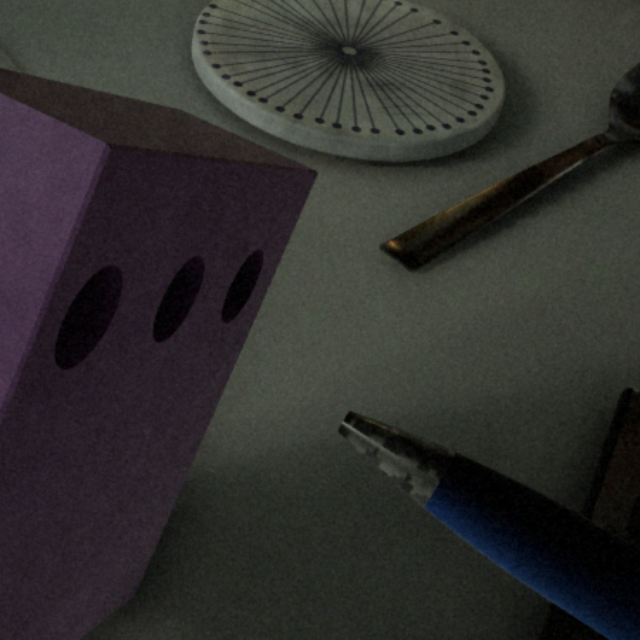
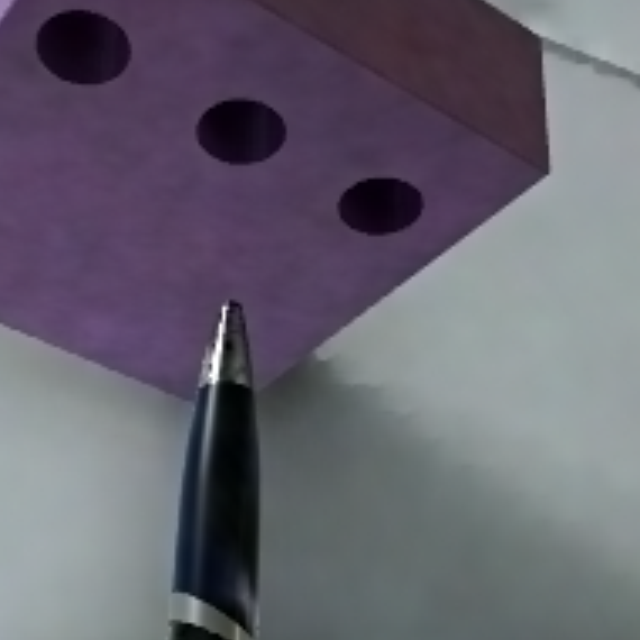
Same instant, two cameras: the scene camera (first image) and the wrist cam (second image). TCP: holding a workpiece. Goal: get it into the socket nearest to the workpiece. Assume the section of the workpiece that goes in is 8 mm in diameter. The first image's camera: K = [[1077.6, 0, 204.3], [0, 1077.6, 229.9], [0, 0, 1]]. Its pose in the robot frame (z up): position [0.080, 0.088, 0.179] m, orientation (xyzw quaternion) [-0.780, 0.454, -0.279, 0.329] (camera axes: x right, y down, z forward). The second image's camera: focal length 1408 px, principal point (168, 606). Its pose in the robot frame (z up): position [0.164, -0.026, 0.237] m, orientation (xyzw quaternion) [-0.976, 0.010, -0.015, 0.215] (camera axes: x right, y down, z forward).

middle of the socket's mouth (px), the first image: (179, 299)
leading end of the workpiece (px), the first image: (343, 421)
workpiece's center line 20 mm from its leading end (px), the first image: (478, 503)
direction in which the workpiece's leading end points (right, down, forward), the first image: [-0.83, -0.49, 0.26]
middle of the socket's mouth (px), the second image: (241, 132)
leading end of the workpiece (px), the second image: (230, 306)
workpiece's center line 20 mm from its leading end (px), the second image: (223, 431)
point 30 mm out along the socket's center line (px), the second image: (233, 296)
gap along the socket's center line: 27.0 mm
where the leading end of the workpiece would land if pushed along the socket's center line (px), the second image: (237, 162)
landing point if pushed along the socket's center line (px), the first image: (173, 331)
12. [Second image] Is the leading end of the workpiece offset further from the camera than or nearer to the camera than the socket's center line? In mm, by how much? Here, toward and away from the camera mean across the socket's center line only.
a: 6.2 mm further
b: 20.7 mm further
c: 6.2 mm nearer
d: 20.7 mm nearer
a
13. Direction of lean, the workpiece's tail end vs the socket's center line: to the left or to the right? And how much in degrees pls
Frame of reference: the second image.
0°
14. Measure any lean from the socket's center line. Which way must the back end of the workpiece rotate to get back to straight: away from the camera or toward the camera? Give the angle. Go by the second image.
Toward the camera, 5°
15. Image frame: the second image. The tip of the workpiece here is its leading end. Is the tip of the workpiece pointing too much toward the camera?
Yes
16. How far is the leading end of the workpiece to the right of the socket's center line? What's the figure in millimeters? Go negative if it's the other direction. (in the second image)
-0.3
